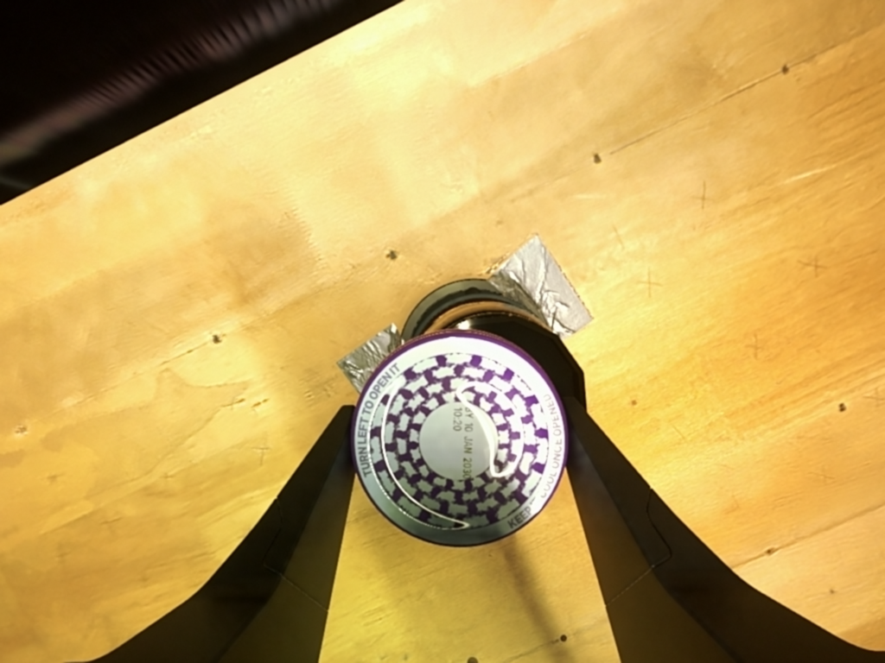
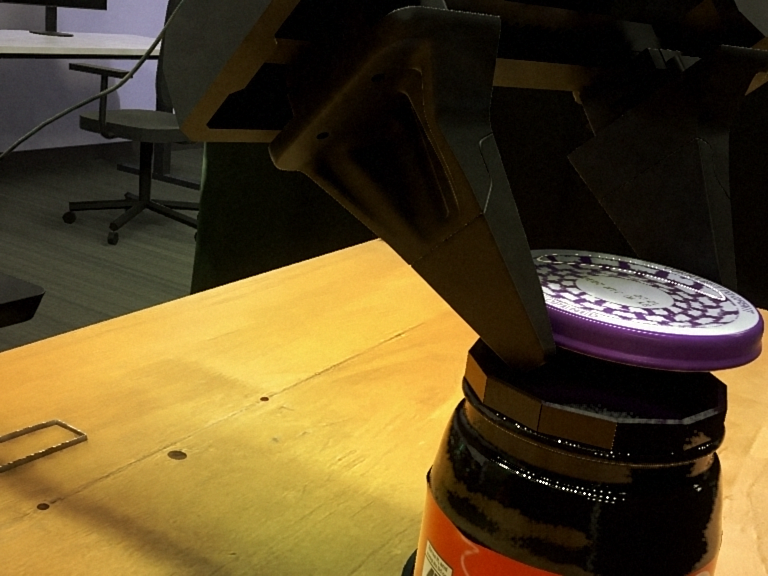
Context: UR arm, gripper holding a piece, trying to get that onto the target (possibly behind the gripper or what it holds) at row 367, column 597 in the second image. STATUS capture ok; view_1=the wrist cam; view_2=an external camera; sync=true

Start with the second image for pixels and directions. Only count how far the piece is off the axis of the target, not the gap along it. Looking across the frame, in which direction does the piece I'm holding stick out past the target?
To the right.

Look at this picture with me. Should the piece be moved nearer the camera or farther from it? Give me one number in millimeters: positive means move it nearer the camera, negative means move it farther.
+16.0 mm
